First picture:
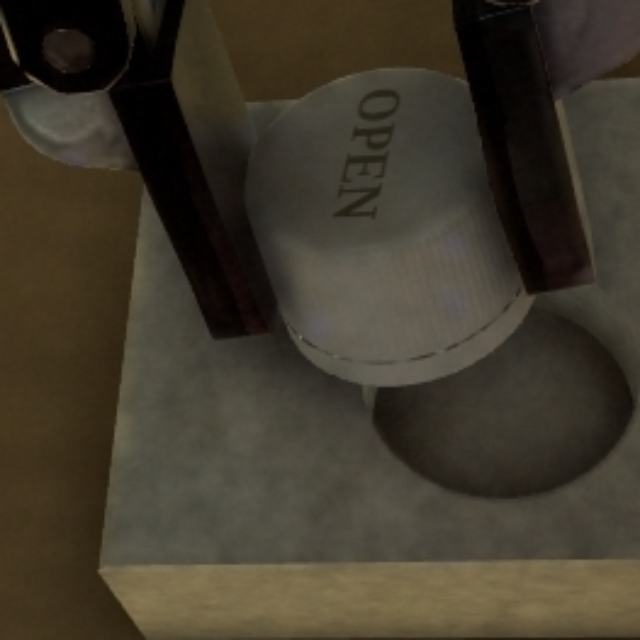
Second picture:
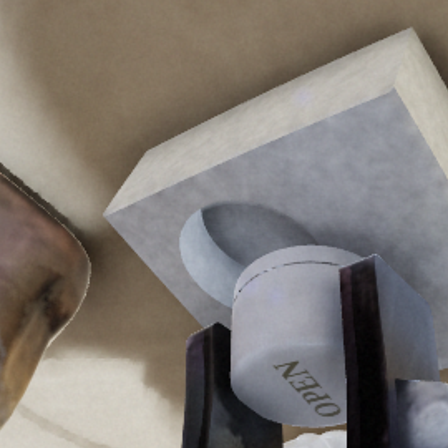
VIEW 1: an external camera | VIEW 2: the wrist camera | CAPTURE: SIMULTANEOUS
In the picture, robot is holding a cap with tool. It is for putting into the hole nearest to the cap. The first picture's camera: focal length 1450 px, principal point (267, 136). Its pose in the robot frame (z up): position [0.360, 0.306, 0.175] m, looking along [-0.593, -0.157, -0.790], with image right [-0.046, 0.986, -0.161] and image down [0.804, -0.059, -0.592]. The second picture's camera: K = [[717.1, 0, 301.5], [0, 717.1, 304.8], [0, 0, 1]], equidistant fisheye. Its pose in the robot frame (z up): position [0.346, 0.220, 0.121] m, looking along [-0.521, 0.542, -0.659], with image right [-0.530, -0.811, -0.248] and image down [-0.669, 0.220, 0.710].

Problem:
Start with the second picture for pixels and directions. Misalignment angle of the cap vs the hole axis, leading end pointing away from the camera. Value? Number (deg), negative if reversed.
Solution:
-1

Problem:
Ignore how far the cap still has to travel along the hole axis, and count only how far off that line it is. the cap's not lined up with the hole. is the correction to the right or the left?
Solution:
to the left

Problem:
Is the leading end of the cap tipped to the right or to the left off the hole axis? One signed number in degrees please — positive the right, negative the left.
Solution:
-14

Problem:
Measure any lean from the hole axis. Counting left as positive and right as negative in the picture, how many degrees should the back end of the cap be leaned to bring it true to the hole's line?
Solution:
14°
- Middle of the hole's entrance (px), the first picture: (498, 367)
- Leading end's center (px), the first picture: (410, 280)
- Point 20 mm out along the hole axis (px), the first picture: (491, 279)
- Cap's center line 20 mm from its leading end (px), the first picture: (369, 160)
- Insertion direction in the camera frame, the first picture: [0.16, 0.59, 0.79]
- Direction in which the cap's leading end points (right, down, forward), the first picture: [0.28, 0.72, 0.63]
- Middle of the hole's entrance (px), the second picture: (252, 262)
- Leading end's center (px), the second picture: (312, 298)
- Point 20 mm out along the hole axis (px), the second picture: (220, 335)
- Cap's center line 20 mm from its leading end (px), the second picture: (310, 384)
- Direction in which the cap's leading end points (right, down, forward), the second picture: [0.03, -0.79, 0.62]
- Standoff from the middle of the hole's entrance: 4.0 mm
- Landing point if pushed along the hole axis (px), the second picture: (317, 284)
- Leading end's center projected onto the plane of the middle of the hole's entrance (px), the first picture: (413, 297)
